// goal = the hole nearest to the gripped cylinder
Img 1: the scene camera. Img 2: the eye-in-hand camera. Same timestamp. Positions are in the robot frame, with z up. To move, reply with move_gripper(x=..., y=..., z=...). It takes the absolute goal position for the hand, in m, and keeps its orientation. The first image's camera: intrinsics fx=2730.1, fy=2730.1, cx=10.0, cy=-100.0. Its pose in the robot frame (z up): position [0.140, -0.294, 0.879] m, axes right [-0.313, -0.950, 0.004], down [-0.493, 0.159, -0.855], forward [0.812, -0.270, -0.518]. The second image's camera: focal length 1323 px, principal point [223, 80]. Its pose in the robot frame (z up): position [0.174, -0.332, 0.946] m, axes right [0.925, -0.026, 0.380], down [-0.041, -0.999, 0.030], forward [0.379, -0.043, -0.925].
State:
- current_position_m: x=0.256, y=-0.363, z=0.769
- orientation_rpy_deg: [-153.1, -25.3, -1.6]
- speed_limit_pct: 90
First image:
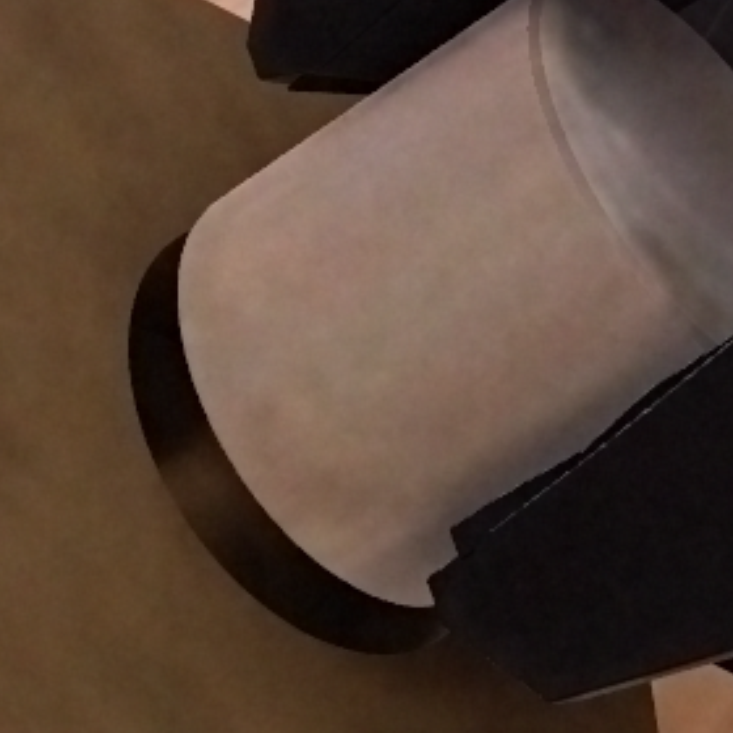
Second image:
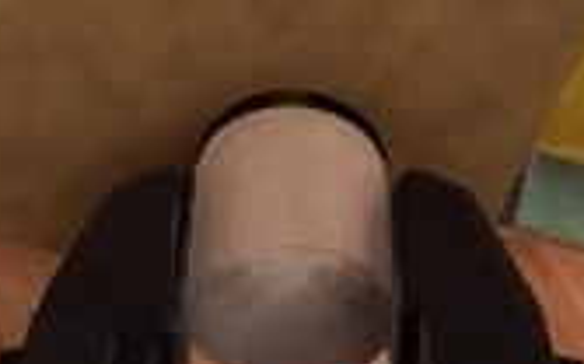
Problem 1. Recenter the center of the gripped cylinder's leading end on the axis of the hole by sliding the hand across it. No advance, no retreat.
move_gripper(x=0.256, y=-0.365, z=0.768)
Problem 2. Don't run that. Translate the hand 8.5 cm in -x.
move_gripper(x=0.171, y=-0.363, z=0.769)
